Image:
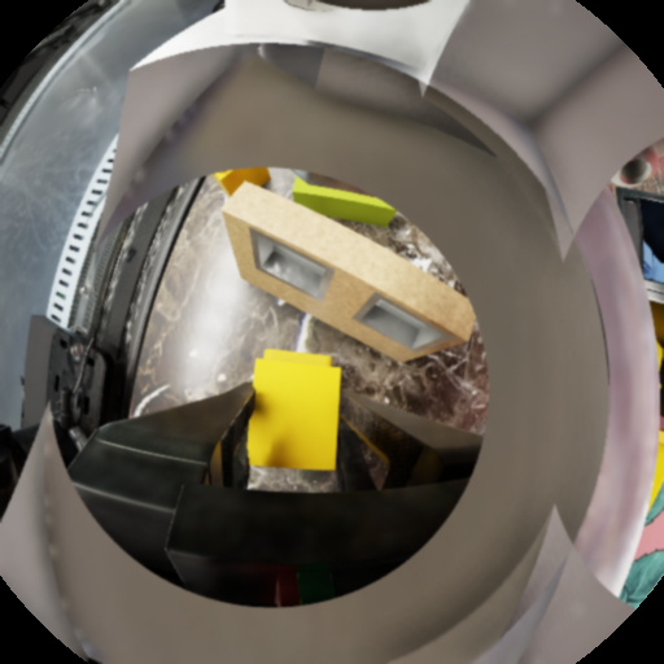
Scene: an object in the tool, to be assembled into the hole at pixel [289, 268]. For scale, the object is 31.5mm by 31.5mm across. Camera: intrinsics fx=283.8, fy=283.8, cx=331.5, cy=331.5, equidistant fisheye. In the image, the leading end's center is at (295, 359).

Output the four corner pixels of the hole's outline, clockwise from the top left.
(257, 235), (325, 269), (315, 296), (261, 268)
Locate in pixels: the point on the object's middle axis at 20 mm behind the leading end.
(291, 406)
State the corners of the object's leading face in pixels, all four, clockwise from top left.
(264, 347), (333, 355), (321, 368), (264, 361)
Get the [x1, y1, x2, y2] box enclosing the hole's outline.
[257, 235, 325, 296]
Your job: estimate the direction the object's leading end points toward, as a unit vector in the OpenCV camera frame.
[0.06, -0.95, 0.32]
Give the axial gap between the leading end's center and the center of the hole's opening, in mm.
35.5
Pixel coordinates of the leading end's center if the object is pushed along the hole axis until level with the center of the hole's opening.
(332, 290)
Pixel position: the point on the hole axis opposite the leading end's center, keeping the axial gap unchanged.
(249, 334)
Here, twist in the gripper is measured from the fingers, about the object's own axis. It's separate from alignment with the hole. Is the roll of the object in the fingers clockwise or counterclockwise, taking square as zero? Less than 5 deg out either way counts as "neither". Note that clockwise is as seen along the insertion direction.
neither
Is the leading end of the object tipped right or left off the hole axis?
left
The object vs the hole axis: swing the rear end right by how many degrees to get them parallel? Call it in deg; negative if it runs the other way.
-21
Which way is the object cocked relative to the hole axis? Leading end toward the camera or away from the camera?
away
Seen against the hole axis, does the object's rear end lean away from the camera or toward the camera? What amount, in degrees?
8 deg toward
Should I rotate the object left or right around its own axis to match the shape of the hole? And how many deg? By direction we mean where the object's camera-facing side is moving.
2 deg left
